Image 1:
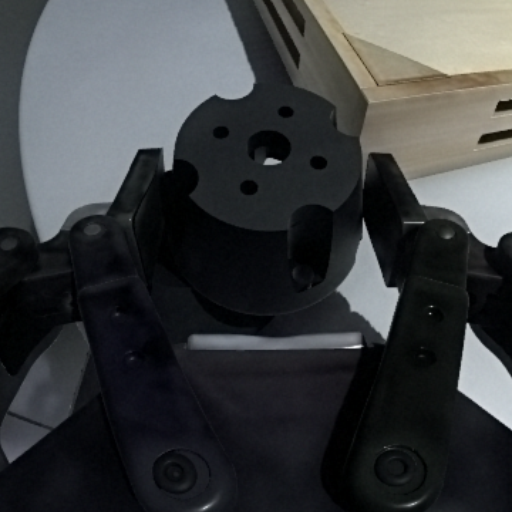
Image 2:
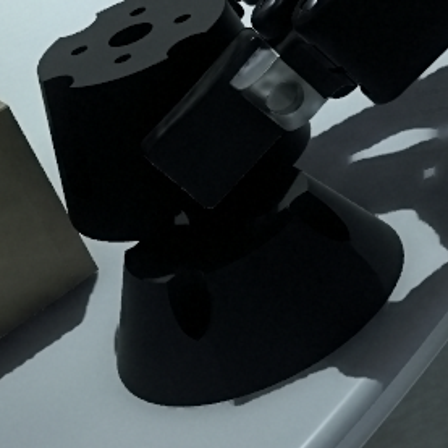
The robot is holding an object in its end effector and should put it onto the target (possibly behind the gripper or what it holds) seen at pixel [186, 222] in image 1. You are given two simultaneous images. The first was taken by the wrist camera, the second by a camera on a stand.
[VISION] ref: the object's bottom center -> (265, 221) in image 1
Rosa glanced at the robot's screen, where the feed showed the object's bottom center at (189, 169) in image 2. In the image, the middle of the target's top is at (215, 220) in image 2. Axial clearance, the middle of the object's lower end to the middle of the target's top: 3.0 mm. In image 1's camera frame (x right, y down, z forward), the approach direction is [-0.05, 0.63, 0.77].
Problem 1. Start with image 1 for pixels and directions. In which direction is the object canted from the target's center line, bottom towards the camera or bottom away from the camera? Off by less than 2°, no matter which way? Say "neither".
Away
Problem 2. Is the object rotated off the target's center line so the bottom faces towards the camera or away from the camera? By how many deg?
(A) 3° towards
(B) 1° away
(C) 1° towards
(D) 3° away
D
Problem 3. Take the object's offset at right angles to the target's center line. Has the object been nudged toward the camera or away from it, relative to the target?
Toward it
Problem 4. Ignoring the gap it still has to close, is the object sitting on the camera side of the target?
Yes
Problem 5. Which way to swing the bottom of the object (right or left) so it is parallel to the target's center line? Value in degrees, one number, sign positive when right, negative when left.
0
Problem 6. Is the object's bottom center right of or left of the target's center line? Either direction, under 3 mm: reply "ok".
Right
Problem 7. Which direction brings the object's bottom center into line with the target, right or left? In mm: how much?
Left, 25.4 mm
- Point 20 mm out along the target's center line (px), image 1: (177, 184)
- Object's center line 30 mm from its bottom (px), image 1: (267, 164)
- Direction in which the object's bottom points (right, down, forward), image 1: [-0.06, 0.59, 0.81]
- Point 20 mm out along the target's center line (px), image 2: (179, 150)
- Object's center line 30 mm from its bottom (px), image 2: (142, 62)
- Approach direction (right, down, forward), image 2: [0.38, 0.78, 0.50]
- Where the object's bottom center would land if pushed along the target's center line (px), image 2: (194, 179)
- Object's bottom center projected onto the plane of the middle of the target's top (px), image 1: (265, 226)
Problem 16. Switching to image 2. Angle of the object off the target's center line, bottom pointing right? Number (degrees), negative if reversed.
-3
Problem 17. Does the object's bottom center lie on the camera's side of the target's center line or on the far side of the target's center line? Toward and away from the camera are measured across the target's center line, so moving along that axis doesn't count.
Far side
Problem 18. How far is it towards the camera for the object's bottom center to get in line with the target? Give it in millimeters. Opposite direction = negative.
25.8
